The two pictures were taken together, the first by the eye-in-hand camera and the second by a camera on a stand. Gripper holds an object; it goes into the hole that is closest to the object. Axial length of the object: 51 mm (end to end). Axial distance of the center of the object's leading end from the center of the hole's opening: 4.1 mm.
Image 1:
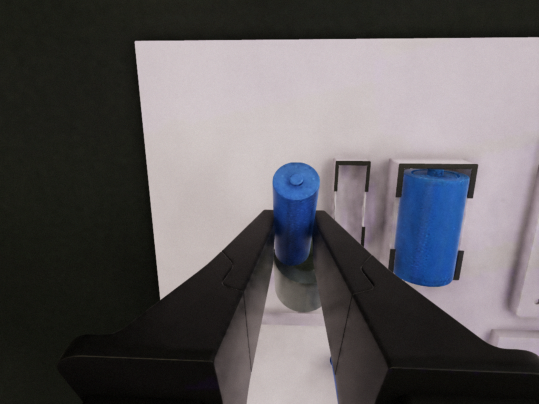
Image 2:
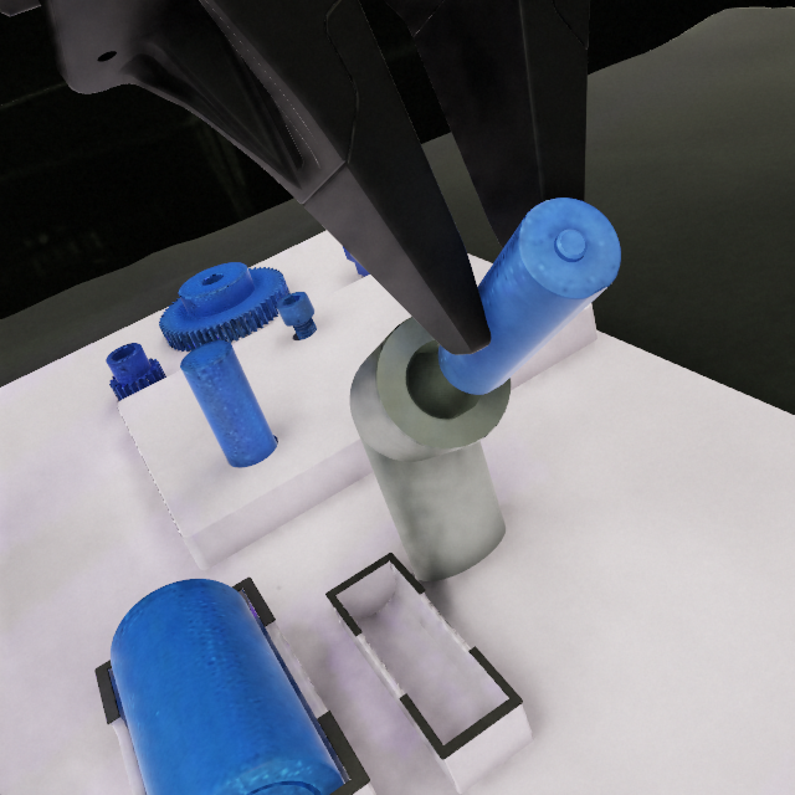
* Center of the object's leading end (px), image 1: (292, 250)
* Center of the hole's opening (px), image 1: (305, 254)
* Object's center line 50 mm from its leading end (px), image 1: (295, 179)
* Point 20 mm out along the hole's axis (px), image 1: (307, 227)
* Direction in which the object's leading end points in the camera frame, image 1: [0.03, 0.55, 0.84]
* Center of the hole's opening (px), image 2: (445, 378)
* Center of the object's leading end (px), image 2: (474, 358)
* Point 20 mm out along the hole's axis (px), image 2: (478, 357)
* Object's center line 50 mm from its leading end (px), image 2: (573, 245)
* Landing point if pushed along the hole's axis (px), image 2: (467, 362)
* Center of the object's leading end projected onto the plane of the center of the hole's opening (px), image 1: (291, 255)
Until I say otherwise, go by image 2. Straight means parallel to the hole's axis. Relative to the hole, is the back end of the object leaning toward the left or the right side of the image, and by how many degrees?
Toward the left side, 3 degrees
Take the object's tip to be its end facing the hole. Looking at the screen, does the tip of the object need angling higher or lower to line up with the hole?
Higher
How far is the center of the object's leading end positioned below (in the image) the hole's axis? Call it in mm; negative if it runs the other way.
-3.3
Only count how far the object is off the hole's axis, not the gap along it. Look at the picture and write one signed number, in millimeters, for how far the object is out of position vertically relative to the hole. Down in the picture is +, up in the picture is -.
-3.3 mm
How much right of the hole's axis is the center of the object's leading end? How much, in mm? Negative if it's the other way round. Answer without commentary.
4.7
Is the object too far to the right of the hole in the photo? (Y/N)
Y
